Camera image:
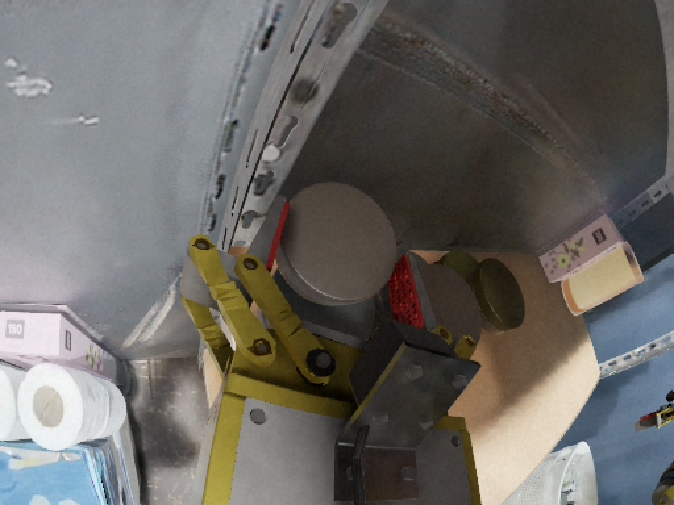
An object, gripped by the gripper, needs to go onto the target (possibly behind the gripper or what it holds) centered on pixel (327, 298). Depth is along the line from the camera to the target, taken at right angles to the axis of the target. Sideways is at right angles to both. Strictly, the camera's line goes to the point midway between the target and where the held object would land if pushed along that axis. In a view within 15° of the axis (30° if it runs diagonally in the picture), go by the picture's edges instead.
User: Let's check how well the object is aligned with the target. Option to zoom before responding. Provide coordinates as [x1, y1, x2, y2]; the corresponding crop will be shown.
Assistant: [110, 80, 430, 400]
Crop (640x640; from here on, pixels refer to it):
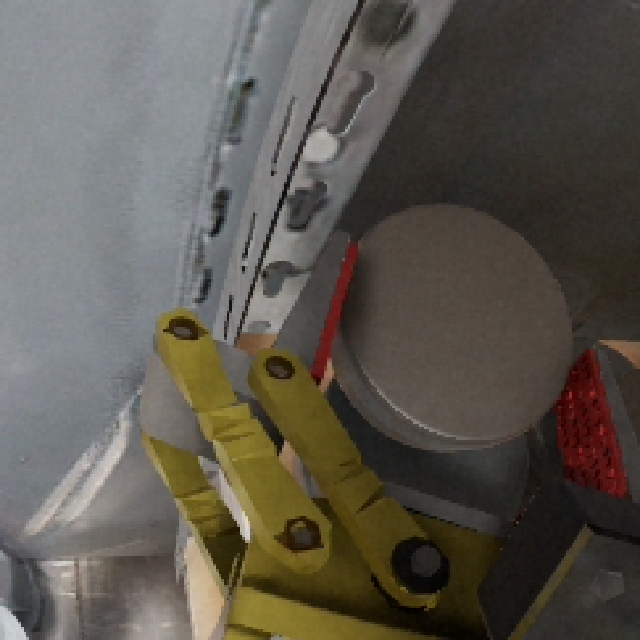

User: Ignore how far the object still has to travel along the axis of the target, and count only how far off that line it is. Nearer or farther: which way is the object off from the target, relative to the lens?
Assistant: Farther
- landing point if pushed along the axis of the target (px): (417, 361)
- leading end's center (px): (435, 340)

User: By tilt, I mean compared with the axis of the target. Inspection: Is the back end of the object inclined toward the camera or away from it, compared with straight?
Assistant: The back end is inclined 10.4° toward the camera.

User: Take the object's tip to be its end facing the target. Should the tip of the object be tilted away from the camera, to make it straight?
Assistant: No
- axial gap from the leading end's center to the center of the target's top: 15.4 mm
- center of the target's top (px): (433, 437)
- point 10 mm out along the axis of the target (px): (446, 426)
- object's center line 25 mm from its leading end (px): (467, 314)
